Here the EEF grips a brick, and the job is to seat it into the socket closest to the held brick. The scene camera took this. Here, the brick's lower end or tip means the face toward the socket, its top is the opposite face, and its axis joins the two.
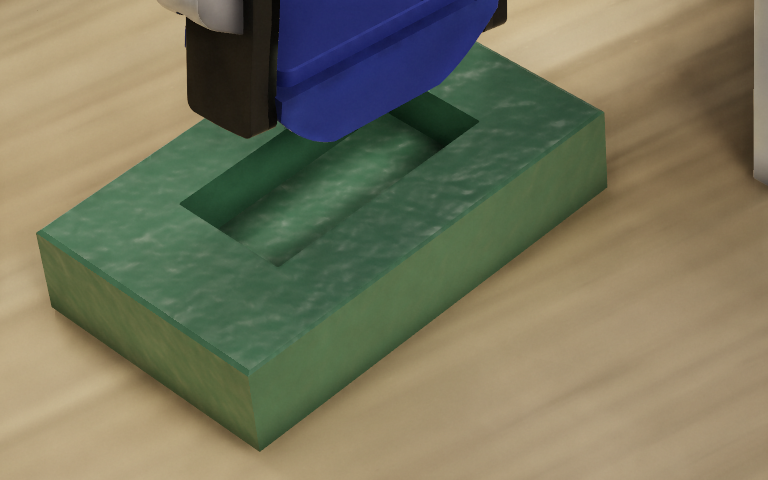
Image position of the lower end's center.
(339, 74)

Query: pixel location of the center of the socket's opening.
(330, 162)

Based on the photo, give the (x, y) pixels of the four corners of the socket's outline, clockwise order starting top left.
(178, 203), (379, 63), (480, 121), (277, 267)

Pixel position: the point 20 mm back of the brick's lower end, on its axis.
(344, 4)

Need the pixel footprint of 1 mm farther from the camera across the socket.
2.9

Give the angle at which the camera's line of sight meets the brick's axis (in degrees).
50 deg

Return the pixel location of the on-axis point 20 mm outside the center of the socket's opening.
(322, 94)

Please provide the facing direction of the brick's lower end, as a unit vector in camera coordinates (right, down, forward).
[-0.07, 0.73, 0.68]

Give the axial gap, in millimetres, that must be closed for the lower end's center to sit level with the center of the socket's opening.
25.7 mm

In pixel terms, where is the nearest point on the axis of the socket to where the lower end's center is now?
(320, 75)

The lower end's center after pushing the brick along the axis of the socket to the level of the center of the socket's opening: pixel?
(349, 161)

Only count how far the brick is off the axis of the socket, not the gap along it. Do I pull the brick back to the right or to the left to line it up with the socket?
left

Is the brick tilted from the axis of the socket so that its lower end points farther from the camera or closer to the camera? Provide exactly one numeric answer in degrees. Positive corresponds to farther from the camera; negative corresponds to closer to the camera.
2

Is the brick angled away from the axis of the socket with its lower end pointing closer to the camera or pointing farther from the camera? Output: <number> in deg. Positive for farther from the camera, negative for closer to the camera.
2

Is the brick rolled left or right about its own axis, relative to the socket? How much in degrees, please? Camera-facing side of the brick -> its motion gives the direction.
Left, 3 deg

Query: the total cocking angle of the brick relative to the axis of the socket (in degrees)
8 deg
